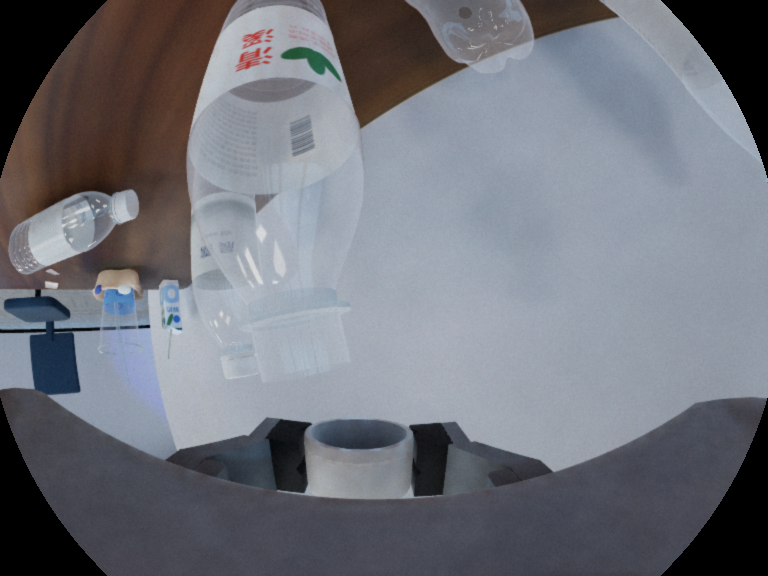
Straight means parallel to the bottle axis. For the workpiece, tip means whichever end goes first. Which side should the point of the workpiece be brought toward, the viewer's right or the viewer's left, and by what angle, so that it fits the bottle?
The viewer's left, 14°
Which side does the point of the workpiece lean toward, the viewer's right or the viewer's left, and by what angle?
The viewer's right, 14°
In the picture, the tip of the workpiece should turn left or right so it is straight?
left
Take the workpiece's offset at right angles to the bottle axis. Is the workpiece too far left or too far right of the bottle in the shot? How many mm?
Right, 10.0 mm
